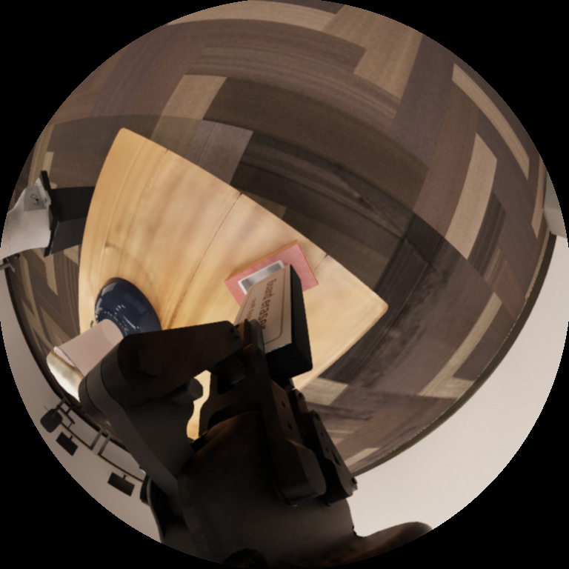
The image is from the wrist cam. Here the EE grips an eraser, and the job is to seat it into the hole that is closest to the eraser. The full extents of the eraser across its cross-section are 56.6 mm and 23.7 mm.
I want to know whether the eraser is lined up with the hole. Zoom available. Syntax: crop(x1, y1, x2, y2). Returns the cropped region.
crop(190, 170, 350, 330)
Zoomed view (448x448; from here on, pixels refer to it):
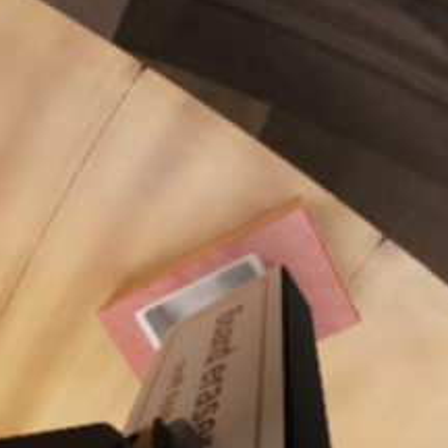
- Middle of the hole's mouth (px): [206, 308]
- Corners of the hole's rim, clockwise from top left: [142, 313], [248, 259], [273, 304], [168, 355]
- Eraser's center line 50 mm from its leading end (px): [227, 376]
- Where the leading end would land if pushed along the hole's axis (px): [242, 294]
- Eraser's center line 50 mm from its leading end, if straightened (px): [227, 373]
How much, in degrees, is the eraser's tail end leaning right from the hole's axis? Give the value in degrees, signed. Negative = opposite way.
+0.5
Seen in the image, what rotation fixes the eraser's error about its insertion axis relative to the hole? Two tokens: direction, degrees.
clockwise 3.7
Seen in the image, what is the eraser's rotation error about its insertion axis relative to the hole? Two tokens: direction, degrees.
anticlockwise 3.7
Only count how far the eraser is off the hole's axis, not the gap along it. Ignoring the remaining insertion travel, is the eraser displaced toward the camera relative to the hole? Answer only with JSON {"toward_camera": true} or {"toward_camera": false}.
{"toward_camera": true}
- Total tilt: 1.3°
